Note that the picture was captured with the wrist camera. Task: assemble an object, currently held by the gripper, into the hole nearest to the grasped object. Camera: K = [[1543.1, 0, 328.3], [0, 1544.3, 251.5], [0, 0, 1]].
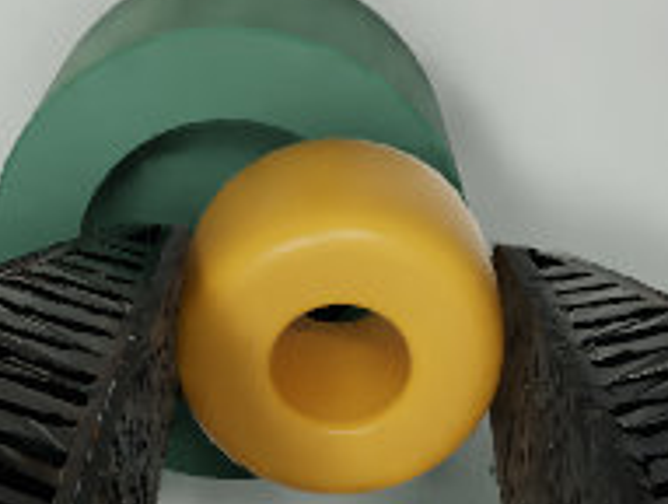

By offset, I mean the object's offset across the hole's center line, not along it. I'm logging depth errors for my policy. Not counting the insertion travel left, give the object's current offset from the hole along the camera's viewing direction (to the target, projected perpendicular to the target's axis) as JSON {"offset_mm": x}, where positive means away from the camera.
{"offset_mm": -1}

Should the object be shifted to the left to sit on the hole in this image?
Yes

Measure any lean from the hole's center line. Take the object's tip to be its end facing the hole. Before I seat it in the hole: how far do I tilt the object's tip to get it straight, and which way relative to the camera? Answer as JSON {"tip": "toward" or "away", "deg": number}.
{"tip": "away", "deg": 5}

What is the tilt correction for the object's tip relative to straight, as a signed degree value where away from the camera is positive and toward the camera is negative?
+5°
